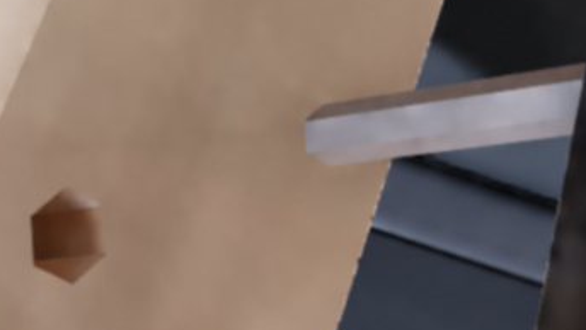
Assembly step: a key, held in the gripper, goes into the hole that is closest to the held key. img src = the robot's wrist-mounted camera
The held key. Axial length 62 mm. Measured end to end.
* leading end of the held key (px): (325, 135)
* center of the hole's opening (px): (69, 235)
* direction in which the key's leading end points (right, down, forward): [-0.76, 0.17, 0.62]
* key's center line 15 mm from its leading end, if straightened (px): (464, 113)
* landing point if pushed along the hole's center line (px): (83, 172)
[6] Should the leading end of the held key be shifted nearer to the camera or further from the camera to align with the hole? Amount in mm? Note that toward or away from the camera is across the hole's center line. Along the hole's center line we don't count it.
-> 1.8 mm nearer
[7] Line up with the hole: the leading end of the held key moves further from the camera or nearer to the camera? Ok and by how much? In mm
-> 1.8 mm nearer
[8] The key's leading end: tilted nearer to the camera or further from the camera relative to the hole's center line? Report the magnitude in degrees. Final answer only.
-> 3.0° nearer
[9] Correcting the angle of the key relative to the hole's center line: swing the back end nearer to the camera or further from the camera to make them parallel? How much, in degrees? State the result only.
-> 3.0° nearer
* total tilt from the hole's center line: 3.0°
